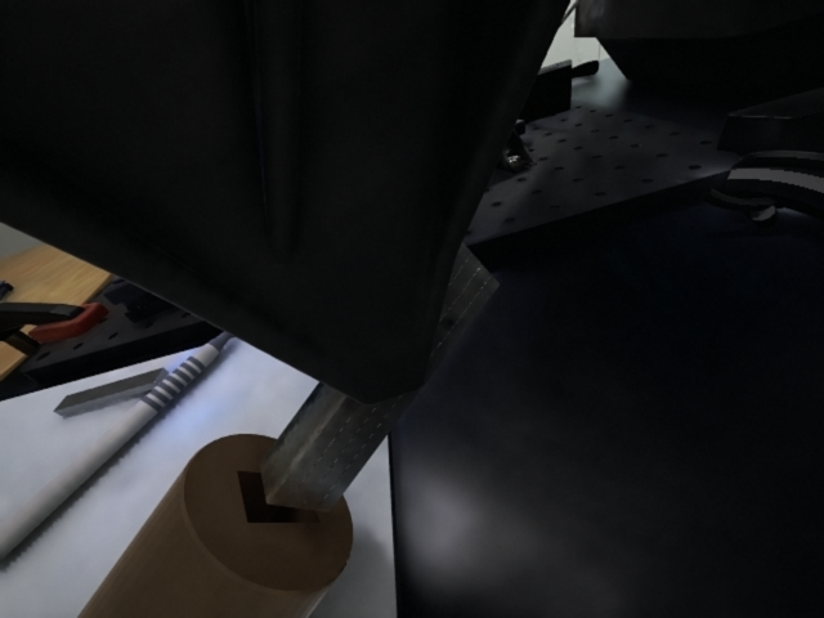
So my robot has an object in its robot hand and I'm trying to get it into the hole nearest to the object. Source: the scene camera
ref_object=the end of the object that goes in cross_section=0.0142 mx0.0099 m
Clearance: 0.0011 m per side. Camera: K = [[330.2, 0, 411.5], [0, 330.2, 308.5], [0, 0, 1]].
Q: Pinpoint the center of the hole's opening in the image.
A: [279, 497]
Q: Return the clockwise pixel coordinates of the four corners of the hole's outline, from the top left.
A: [236, 470], [303, 477], [320, 522], [246, 523]
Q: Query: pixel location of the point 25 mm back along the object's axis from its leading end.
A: [367, 389]
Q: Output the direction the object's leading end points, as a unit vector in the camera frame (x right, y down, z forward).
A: [-0.60, 0.80, 0.02]
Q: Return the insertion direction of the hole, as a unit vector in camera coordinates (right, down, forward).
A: [-0.59, 0.81, 0.03]
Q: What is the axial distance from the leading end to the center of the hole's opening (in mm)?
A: 4.3
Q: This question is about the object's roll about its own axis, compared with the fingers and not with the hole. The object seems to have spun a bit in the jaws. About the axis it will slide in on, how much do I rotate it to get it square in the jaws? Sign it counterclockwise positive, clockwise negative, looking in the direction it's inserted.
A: 2°
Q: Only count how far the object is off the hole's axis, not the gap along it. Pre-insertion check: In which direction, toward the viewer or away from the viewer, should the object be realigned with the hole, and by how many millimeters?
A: Away from the viewer, 1.7 mm
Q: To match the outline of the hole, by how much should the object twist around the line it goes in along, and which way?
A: Anticlockwise, 4°.
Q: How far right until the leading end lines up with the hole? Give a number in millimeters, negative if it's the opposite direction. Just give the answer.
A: -1.4
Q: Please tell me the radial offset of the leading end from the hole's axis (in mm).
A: 2.2
